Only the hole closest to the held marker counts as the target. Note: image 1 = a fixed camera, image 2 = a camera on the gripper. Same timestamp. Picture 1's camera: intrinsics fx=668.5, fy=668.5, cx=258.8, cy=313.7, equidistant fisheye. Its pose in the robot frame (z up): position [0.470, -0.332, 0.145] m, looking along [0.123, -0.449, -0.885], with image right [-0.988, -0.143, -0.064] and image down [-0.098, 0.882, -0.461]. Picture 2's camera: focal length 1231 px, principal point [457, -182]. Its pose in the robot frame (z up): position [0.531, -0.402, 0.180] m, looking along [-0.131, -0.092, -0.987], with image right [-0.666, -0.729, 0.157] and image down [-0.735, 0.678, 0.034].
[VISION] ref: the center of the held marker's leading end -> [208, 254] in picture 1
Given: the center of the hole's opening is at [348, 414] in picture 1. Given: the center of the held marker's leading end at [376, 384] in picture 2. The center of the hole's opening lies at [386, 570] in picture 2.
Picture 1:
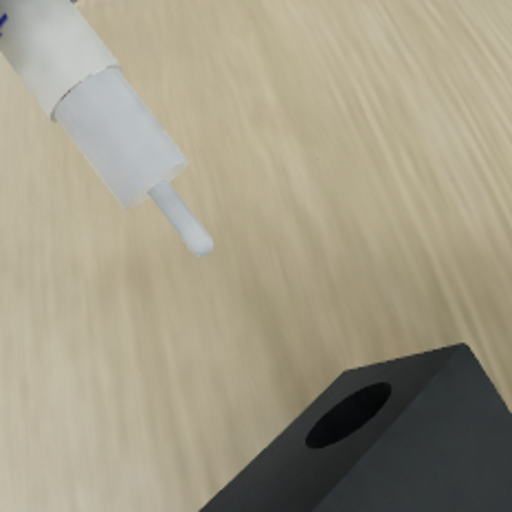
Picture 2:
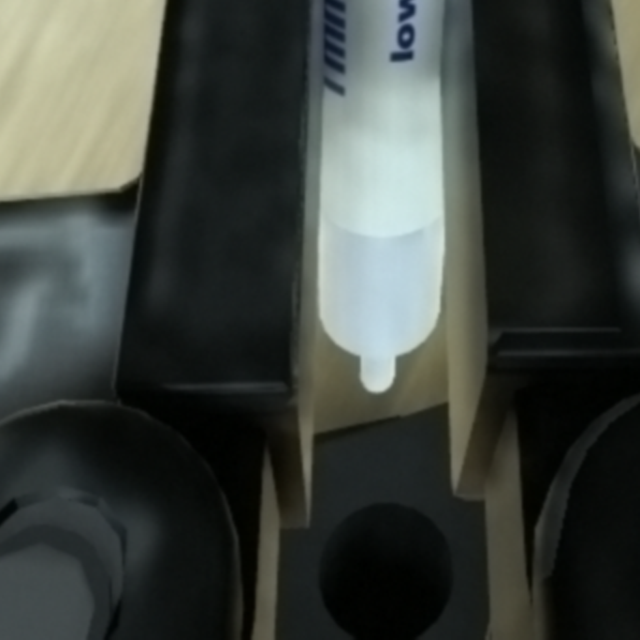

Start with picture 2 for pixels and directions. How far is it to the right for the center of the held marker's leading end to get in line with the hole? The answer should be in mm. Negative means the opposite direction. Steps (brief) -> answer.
Leading end at [376, 384], hole at [386, 570]
Gap along the axis ≈ 25.5 mm
Pushed straight in, it lands at [368, 542]
Its miss has a component of 19.0 px to the left
Scale that way ≈ 10.55 px/mm
Offset = 19.0 / 10.55 = 1.8 mm
Answer: 1.8
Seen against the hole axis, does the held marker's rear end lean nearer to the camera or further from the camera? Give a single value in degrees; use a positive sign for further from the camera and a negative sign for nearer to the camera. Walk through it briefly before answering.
Leading end at [376, 384]
30 mm back along its center line: [384, 129]
If it were straight, that would be at [389, 136]
The difference has a component of 6.6 px further from the camera
At about 10.5 px/mm, that's 6.6 / 10.5 = 0.6 mm
Its rear end leans asin(0.6 / 30) = 1° that way, so its leading end points nearer to the camera
Answer: 1
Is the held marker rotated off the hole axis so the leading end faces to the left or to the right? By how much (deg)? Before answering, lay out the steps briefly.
Leading end at [376, 384]
30 mm back along its center line: [384, 129]
If it were straight, that would be at [389, 136]
The difference has a component of 5.1 px to the left
At about 13.96 px/mm, that's 5.1 / 13.96 = 0.4 mm
Its rear end leans asin(0.4 / 30) = 1° that way, so its leading end points to the right
Answer: right, 1°
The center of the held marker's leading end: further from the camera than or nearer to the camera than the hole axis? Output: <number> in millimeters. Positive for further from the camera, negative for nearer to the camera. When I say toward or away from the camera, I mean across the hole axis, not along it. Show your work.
Picture 2: leading end at [376, 384], hole at [386, 570]
Picture 1: leading end at [208, 254], hole at [348, 414]
Let g be the gap along the axis, d the offset away from picture 2's camera, and s the offset to the right in picture 2
s ≈ -1.8 mm
In picture 2 it looks 13.4 mm out along the axis: 0.44 g + 0.9 d + 0.01 s = 13.4
In picture 1 it looks 25.0 mm out along the axis: 0.95 g + 0.31 d + 0.04 s = 25.0
Solving: g = 25.6 mm, d = 2.4 mm
Answer: 2.4
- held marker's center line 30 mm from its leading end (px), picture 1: [65, 64]
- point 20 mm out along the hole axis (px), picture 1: [251, 282]
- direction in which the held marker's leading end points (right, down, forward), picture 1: [0.60, 0.79, 0.10]
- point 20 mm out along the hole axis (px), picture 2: [394, 451]
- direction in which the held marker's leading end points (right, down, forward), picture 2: [-0.05, 0.85, 0.52]
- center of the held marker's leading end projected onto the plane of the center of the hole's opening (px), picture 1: [331, 420]
